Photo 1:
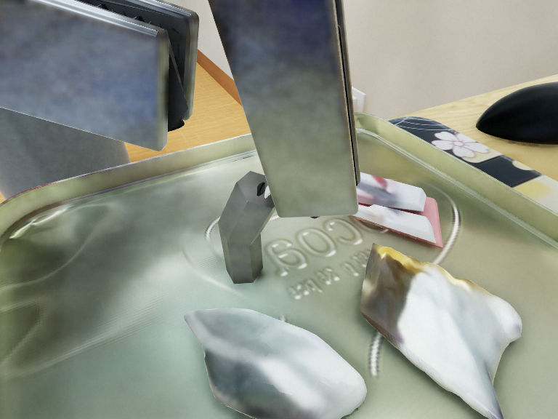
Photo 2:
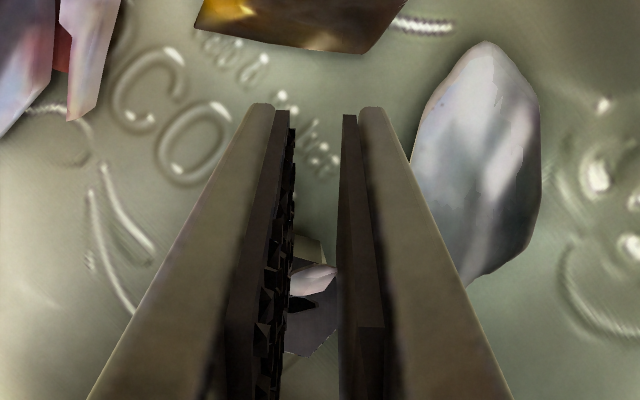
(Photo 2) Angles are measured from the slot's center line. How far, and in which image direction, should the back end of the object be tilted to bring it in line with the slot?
5° to the left

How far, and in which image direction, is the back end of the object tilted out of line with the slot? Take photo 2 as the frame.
5° to the right

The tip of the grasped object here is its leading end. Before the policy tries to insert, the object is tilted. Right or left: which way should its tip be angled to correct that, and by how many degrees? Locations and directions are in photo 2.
Right, 5 degrees

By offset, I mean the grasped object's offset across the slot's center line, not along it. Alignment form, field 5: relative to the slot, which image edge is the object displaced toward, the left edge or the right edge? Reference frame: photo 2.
Right edge

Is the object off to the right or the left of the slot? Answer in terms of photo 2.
It's off to the right.

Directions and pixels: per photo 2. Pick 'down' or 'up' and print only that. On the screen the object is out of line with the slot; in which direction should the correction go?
down

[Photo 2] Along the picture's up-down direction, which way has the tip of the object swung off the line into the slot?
Downward

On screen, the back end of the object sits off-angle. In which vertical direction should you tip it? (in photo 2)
Down

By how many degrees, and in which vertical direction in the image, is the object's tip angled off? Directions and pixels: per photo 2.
9° down
